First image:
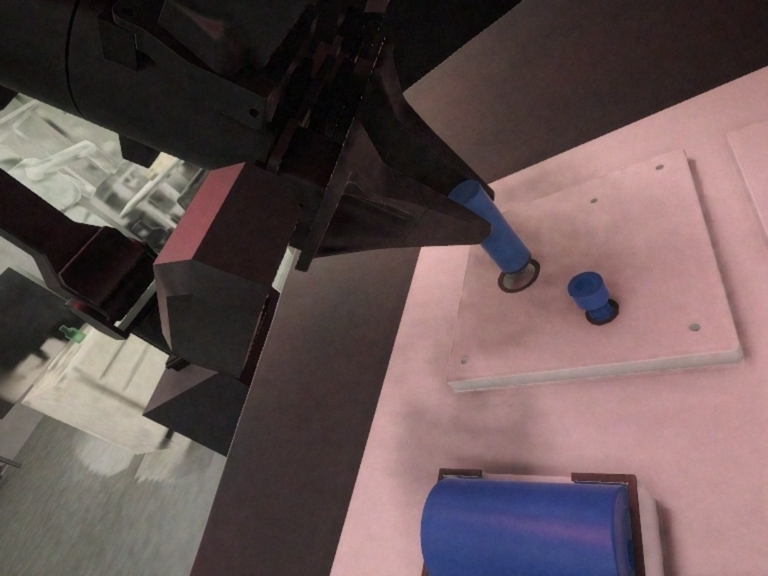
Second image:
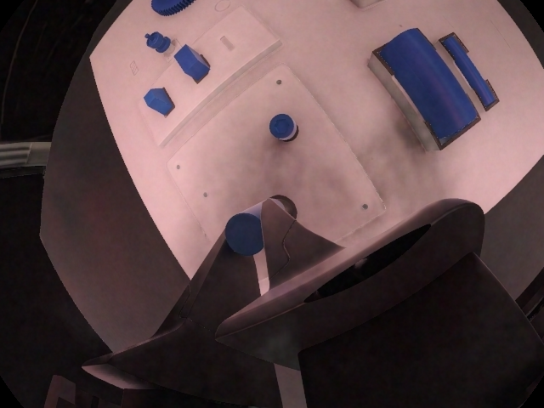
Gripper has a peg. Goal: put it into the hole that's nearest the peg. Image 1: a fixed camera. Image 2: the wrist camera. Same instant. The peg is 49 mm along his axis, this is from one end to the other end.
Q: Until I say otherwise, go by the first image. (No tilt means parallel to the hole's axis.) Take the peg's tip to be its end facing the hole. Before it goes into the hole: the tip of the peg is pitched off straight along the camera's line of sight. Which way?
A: Away from the lens
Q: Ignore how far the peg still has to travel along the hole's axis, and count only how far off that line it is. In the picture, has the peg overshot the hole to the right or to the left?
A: It has overshot to the right.
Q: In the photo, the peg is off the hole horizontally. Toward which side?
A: The right side
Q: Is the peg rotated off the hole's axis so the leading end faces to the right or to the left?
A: Right
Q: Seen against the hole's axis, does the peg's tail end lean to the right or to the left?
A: Left
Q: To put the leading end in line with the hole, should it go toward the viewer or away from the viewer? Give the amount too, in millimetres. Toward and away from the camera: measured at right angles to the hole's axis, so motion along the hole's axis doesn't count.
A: Away, 1 mm
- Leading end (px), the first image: (515, 261)
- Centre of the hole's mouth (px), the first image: (518, 275)
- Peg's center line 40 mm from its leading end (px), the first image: (473, 207)
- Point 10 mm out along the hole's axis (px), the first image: (508, 262)
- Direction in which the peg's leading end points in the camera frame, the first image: [0.63, 0.54, 0.56]
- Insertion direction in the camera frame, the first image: [0.61, 0.60, 0.52]
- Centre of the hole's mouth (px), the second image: (279, 212)
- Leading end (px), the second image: (271, 212)
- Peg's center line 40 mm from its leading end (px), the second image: (251, 228)
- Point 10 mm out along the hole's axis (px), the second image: (275, 216)
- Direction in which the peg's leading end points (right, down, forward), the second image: [0.20, -0.13, 0.97]
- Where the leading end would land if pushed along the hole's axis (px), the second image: (275, 209)
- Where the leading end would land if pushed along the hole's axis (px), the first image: (524, 272)
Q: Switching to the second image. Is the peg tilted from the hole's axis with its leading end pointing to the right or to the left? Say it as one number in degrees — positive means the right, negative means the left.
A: -4
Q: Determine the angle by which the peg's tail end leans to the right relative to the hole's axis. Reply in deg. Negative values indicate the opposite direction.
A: 4
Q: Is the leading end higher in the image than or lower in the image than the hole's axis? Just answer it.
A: Higher
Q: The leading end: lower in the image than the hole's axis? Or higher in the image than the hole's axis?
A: Higher
